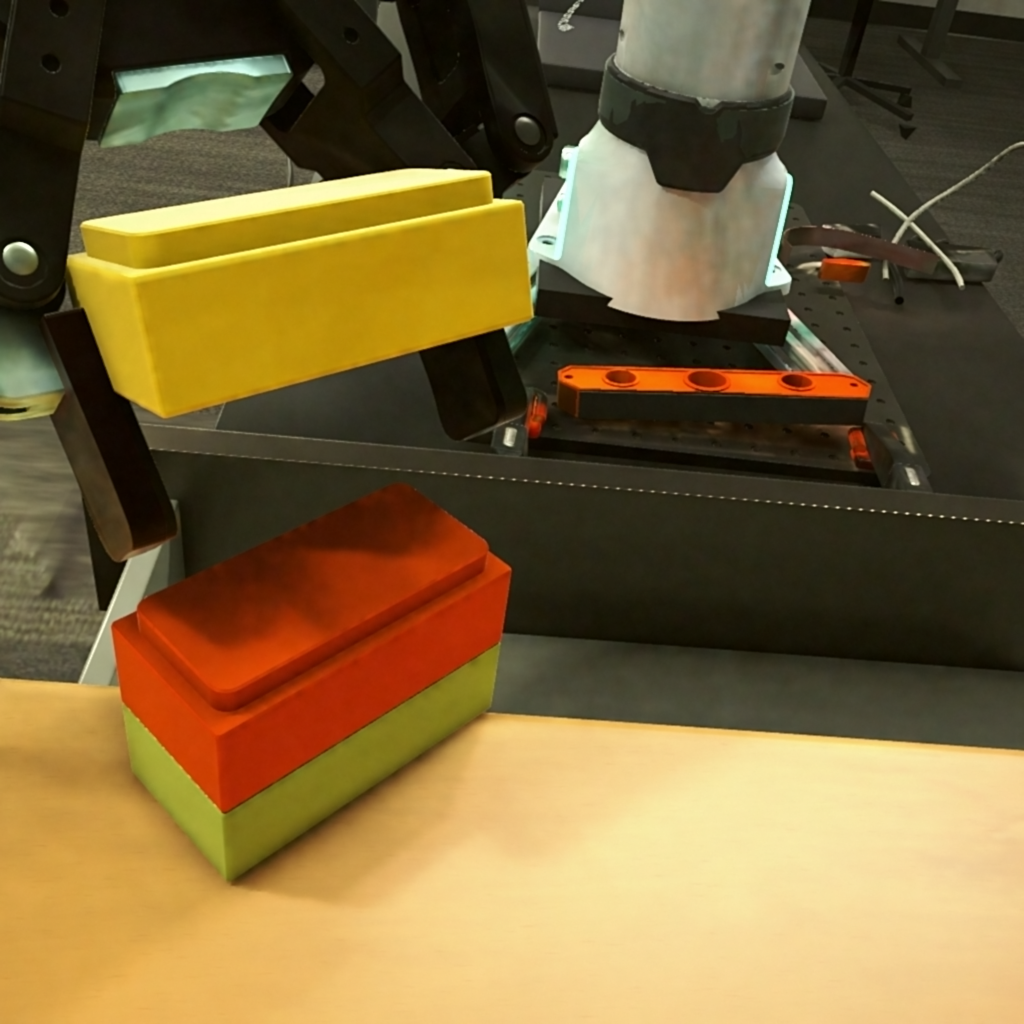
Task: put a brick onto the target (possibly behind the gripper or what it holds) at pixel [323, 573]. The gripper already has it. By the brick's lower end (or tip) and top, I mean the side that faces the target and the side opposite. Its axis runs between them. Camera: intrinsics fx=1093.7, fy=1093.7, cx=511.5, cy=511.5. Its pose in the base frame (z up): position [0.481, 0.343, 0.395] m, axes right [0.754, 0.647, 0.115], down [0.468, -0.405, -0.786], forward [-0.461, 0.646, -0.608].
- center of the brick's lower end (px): [318, 349]
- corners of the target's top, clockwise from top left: [126, 602], [401, 476], [498, 547], [220, 699]
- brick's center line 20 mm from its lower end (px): [297, 222]
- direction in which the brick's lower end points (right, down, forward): [0.09, 0.92, 0.39]
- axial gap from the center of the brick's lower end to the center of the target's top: 38 mm
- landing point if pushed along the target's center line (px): [317, 530]
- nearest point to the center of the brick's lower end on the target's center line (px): [325, 388]
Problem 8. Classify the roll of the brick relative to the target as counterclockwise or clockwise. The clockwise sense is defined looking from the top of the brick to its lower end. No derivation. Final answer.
clockwise
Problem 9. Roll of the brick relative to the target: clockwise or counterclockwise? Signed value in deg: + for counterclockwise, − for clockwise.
-8
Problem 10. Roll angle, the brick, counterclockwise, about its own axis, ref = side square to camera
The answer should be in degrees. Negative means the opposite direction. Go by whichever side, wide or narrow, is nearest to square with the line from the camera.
26
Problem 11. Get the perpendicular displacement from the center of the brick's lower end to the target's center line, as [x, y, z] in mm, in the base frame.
[9.4, -6.9, 0.0]
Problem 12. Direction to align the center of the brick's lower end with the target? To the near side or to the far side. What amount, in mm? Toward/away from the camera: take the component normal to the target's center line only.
near side, 12 mm
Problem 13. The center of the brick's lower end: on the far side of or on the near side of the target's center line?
far side
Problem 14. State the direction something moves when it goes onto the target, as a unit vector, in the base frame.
[0.00, 0.00, -1.00]
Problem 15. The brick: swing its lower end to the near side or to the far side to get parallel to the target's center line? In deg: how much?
far side, 17°
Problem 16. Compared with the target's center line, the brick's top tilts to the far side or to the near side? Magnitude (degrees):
far side, 17°
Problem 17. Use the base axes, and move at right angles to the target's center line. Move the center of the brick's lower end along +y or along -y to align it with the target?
-y
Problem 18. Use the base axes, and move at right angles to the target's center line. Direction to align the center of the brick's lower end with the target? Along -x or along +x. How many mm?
+x, 9 mm
